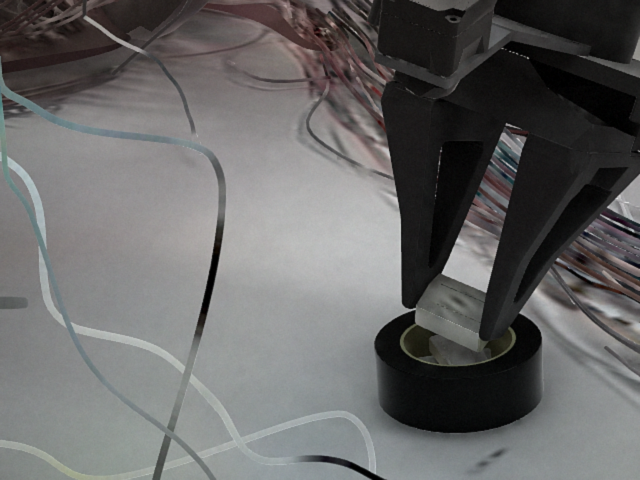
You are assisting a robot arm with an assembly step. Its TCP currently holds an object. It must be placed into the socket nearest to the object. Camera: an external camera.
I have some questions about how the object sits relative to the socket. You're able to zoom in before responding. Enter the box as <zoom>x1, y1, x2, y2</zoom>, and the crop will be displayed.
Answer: <zoom>330, 230, 540, 440</zoom>
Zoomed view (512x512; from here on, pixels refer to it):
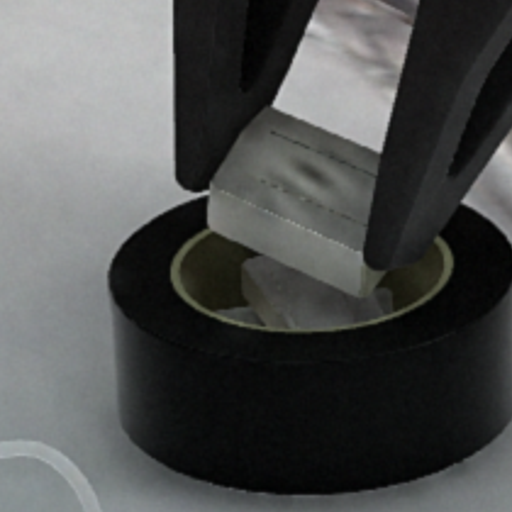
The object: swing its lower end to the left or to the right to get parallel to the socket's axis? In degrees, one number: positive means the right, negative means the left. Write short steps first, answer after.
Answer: Lower end at [309, 223]
10 mm back along its center line: [314, 168]
If it were straight, that would be at [306, 159]
The difference has a component of 7.9 px to the right
At about 7.24 px/mm, that's 7.9 / 7.24 = 1.1 mm
Its top leans asin(1.1 / 10) = 6° that way, so its lower end points to the left
Final answer: 6
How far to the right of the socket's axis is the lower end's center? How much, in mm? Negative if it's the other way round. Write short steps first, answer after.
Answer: Lower end at [309, 223], socket at [311, 265]
Gap along the axis ≈ 6.8 mm
Pushed straight in, it lands at [311, 267]
Its miss has a component of 0.1 px to the right
Scale that way ≈ 7.15 px/mm
Offset = 0.1 / 7.15 = 0.0 mm
Final answer: 0.0
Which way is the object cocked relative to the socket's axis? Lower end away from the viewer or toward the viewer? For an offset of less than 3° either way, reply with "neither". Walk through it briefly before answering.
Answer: If it were straight, the object would be seen about 63° from end-on
It's seen about 50° from end-on
Its top leans 63 - 50 = 13° toward the viewer, so its lower end points away from the viewer
Final answer: Away
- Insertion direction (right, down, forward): [0.07, 0.91, 0.41]
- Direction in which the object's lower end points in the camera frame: [-0.03, 0.78, 0.62]
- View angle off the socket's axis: 63°
